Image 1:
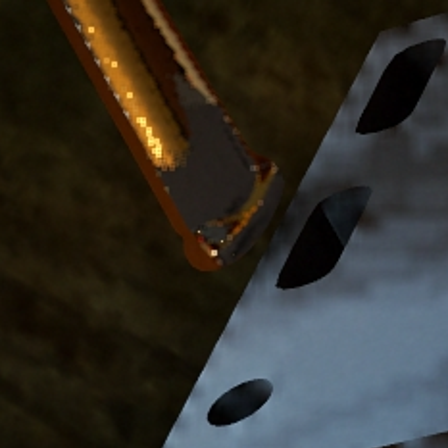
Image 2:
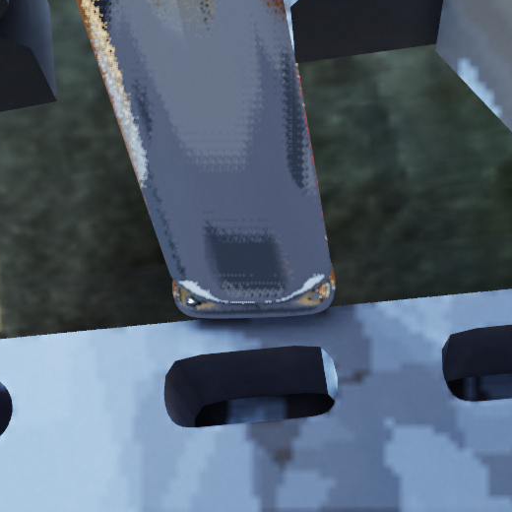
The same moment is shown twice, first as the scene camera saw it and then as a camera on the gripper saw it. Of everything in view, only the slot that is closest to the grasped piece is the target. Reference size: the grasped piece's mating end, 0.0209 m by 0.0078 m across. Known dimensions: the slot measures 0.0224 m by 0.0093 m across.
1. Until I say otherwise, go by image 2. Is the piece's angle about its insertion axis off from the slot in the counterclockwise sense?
No.
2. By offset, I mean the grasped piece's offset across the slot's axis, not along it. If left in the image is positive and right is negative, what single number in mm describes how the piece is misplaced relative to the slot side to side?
-5 mm
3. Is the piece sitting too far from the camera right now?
Yes
